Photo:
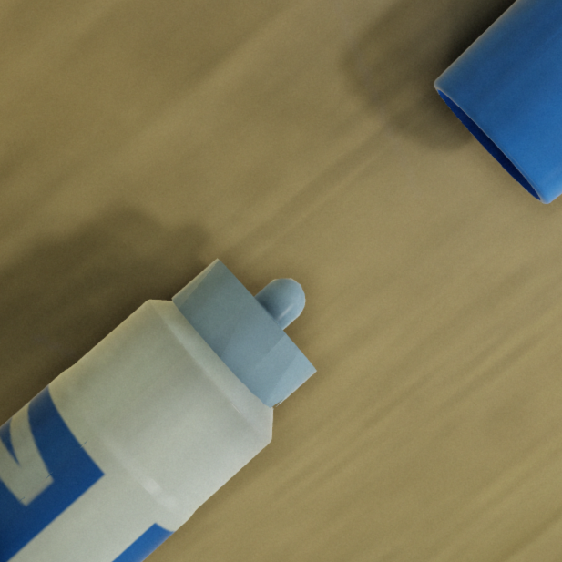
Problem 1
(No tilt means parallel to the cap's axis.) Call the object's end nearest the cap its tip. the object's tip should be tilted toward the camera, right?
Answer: yes

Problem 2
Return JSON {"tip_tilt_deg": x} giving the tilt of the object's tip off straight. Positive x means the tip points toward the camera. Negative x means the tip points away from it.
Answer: {"tip_tilt_deg": -12.1}

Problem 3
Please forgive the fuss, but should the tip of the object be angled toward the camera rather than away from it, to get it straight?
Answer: Yes

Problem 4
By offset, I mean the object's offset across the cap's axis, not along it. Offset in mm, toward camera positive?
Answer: 3.9 mm

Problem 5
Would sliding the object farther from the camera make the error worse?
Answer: No

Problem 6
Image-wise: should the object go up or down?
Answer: Down

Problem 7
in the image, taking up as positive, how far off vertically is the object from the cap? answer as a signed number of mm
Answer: +2.1 mm

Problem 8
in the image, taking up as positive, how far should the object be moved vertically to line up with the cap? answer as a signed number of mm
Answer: -2.1 mm
